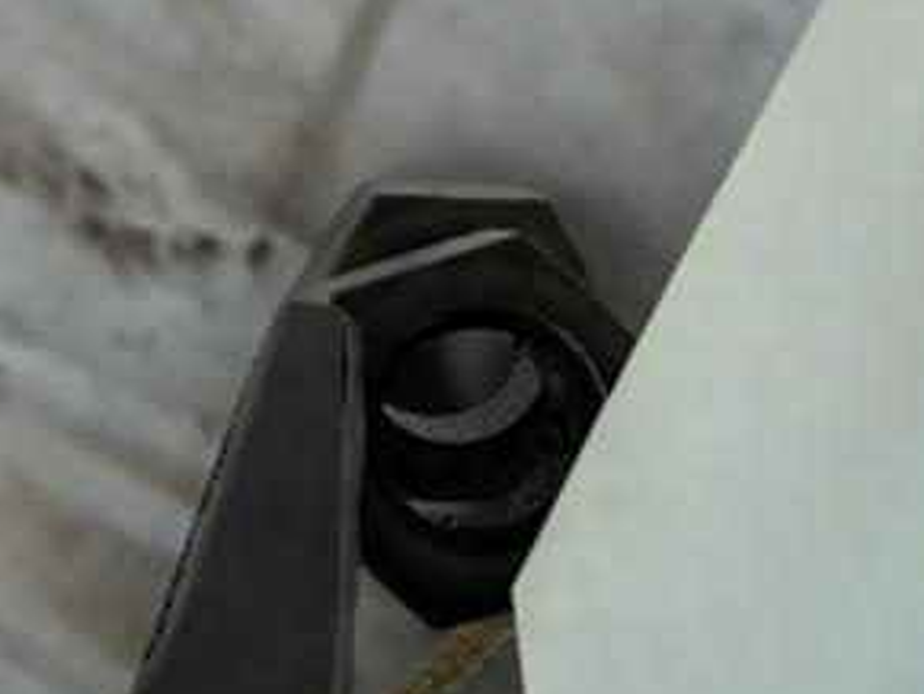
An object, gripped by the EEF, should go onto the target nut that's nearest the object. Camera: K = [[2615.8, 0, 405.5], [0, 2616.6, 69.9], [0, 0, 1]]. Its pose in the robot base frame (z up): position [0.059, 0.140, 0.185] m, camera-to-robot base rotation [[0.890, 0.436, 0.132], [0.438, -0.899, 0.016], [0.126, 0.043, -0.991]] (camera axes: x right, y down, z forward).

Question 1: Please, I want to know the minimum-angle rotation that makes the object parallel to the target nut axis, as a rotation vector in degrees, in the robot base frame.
[5, 1, 0]
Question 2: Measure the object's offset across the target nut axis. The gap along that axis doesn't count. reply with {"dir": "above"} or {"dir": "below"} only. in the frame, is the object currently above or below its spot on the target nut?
{"dir": "below"}
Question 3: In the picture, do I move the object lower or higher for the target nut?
Move it higher in the picture.
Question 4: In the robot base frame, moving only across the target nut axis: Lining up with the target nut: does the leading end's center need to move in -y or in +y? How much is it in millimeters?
2.9 mm +y
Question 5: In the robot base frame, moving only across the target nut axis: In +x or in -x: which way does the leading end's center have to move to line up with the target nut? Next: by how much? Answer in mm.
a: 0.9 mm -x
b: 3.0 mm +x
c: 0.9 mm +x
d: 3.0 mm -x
c
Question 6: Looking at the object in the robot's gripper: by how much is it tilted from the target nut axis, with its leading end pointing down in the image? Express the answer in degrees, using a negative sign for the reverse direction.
+5
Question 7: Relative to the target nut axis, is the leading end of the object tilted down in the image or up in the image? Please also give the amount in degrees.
5 degrees down
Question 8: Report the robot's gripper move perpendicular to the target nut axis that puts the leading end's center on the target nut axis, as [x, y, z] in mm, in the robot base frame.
[0.9, 2.9, 0.0]
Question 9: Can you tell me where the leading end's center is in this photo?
x=449, y=414
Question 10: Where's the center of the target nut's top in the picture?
x=457, y=352
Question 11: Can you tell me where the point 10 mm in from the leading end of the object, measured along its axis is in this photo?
x=477, y=430
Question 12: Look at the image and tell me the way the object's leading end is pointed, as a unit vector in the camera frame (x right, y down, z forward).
[-0.15, 0.04, 0.99]
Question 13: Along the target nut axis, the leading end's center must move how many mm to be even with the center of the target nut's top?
Hard to tell from nearly end-on: probably 0 to 16 mm. A side view would settle it.
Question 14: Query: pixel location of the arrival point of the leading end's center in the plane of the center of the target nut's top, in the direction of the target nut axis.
x=426, y=386
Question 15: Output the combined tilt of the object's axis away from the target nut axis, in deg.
5
